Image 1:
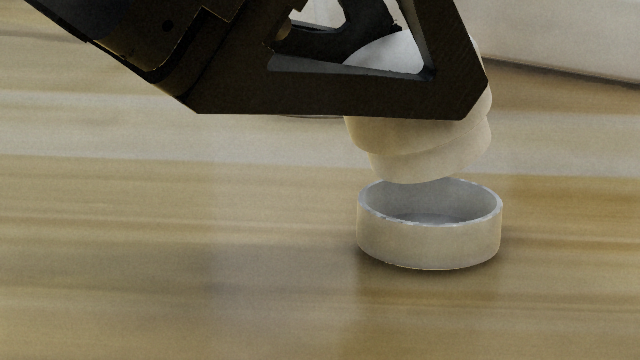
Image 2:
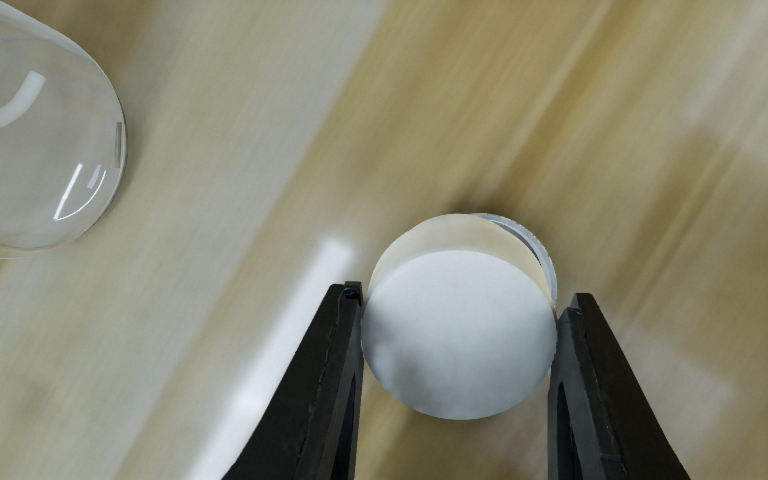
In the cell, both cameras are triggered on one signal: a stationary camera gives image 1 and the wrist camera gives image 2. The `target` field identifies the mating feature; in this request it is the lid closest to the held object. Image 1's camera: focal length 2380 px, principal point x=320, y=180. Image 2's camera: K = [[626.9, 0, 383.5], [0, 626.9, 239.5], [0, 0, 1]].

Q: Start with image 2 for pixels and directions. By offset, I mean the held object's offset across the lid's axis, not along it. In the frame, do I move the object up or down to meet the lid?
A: down

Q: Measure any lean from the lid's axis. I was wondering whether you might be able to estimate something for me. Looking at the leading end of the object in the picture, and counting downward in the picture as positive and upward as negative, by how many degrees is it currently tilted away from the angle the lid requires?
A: -20.2°

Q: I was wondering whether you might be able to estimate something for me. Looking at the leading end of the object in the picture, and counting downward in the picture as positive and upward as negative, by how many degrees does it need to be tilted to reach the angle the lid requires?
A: +20.2°

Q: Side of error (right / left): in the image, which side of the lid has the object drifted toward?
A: Left

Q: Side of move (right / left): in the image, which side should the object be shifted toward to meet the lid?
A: Right
